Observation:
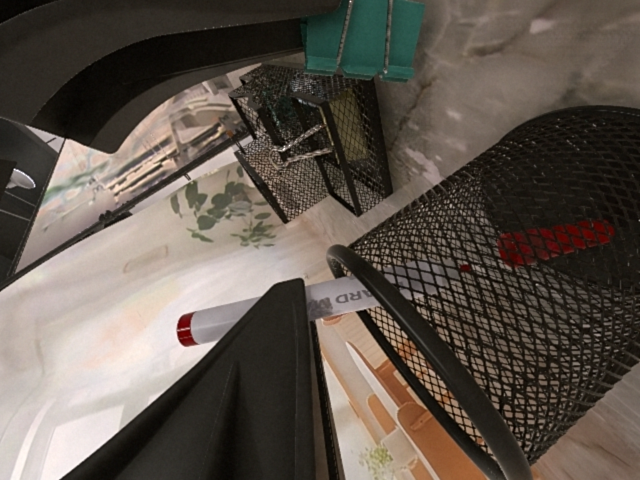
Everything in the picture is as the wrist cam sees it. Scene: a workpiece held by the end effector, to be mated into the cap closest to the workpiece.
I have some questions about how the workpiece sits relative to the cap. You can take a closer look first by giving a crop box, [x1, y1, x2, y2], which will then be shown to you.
[370, 160, 550, 340]
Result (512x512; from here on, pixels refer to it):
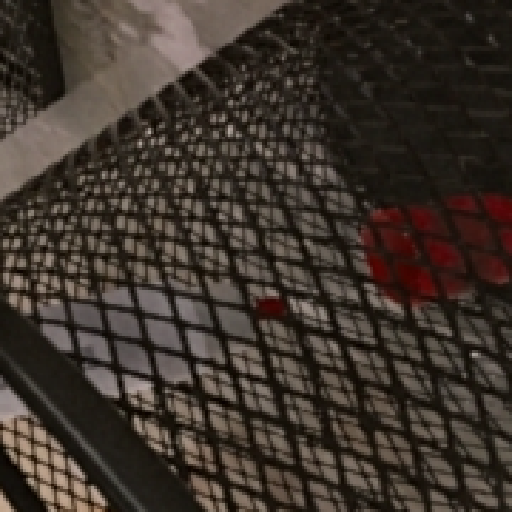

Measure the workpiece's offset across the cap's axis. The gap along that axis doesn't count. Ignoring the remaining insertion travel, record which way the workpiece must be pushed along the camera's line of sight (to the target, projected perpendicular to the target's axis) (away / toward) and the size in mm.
Away, 4.4 mm

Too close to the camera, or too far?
Too close.

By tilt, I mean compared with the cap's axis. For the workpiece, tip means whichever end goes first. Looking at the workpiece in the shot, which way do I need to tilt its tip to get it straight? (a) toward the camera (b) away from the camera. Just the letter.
a

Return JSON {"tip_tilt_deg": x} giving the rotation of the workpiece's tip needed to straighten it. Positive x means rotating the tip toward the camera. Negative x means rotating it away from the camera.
{"tip_tilt_deg": 7}
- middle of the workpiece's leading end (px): [290, 303]
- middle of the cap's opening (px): [389, 260]
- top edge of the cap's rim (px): [373, 217]
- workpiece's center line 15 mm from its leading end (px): [182, 327]
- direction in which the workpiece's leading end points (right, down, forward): [0.97, -0.23, -0.03]

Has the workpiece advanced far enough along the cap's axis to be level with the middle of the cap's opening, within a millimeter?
no
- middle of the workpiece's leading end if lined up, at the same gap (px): [272, 286]
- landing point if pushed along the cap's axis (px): [413, 276]
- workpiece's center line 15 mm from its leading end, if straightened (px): [178, 327]
